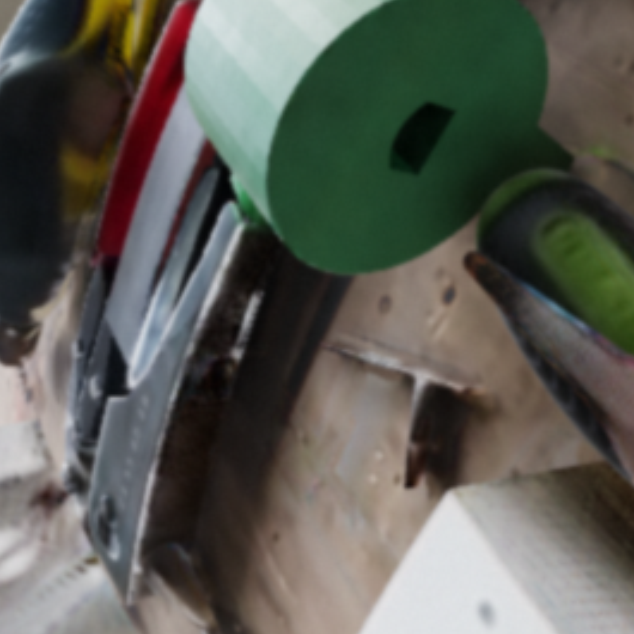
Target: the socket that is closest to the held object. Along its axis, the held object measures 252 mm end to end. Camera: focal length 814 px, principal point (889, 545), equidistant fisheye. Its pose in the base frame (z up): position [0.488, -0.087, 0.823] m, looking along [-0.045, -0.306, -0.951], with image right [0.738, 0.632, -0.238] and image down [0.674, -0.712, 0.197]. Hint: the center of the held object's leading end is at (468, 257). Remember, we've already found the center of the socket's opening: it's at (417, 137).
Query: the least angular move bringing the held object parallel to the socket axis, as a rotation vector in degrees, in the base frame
[0, -7, 0]
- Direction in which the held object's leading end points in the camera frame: [-0.76, -0.64, -0.08]
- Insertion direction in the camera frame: [-0.74, -0.67, 0.04]
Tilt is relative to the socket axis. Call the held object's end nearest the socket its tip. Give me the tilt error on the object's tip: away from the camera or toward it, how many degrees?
Toward the camera, 6.9°
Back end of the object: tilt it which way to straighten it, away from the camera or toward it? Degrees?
Toward the camera, 6.9°
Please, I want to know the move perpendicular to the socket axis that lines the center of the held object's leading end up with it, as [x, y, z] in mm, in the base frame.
[0.0, 7.7, -2.9]
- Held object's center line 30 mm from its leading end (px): (595, 368)
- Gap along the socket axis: 28.9 mm
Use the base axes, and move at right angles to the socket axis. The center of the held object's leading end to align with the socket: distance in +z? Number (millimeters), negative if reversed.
-2.9
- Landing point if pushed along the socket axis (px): (385, 172)
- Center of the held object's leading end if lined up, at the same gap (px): (503, 219)
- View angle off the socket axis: 43.6 degrees
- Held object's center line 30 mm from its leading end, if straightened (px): (581, 369)
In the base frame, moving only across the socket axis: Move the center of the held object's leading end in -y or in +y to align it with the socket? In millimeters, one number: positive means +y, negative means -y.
7.7
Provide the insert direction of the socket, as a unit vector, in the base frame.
[-1.00, 0.00, 0.00]
